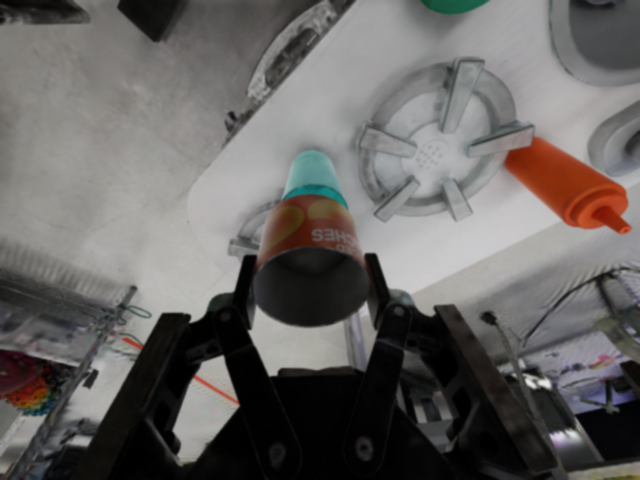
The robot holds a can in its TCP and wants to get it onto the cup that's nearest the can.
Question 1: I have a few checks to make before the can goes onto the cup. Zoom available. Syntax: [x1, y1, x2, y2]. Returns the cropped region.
[230, 140, 400, 310]
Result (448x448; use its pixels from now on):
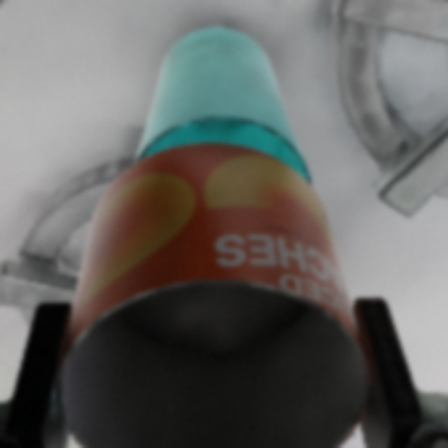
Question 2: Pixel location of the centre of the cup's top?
(220, 198)
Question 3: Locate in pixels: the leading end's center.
(210, 247)
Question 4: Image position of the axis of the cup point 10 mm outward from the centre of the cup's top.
(221, 221)
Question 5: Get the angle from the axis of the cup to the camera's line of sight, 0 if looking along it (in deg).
35.6 degrees
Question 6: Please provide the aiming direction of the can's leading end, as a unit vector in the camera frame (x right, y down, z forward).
[-0.05, -0.60, 0.80]
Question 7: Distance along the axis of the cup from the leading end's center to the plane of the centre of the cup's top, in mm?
5 mm
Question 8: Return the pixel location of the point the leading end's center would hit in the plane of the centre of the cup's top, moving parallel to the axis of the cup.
(210, 236)
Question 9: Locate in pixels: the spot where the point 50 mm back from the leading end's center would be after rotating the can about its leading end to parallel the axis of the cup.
(211, 394)
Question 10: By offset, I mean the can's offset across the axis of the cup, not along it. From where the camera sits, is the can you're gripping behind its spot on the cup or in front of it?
Behind
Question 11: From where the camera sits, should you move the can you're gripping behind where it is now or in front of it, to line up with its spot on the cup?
In front
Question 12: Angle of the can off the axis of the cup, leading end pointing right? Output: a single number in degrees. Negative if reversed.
-0.8
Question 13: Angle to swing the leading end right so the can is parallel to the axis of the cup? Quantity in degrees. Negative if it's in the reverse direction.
0.8
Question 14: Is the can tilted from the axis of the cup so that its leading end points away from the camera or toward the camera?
Away
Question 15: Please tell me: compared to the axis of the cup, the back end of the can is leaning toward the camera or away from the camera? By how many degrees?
Toward, 3.8 degrees
